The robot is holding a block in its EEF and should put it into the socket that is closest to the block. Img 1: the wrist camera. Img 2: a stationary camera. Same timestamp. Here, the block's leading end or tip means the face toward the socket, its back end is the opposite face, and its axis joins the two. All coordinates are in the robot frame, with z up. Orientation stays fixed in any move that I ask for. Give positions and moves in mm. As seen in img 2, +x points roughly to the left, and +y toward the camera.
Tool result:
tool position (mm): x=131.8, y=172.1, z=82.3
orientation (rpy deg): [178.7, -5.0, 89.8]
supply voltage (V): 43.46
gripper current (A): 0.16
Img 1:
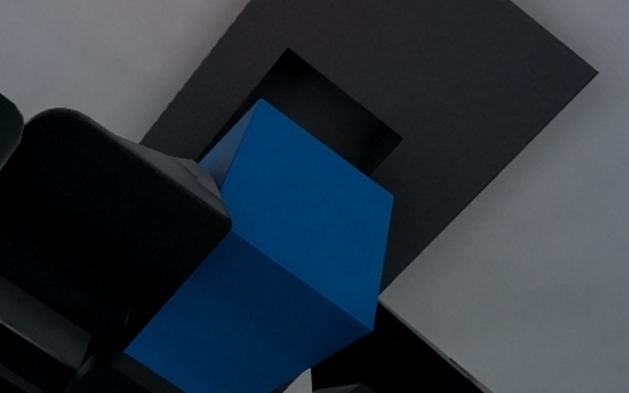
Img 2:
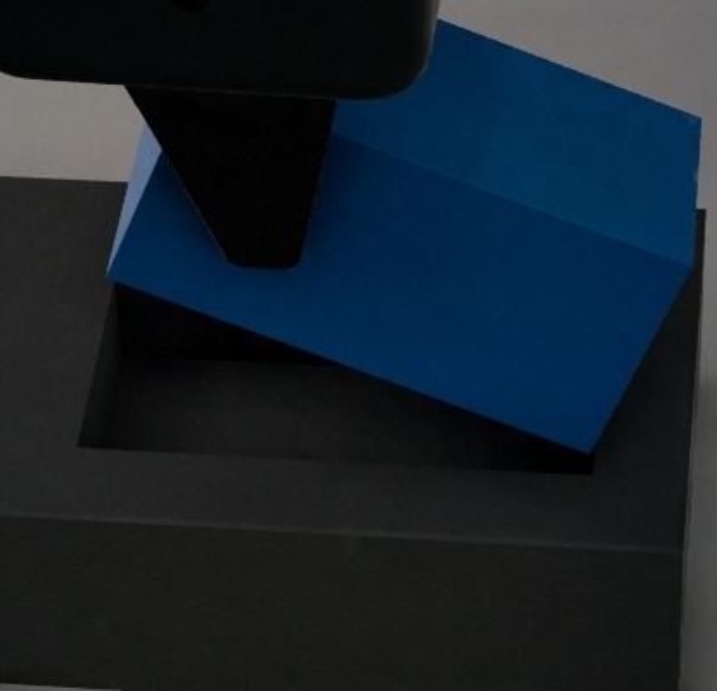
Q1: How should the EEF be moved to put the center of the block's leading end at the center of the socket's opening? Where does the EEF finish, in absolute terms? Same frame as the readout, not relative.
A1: x=134.9, y=169.8, z=62.5
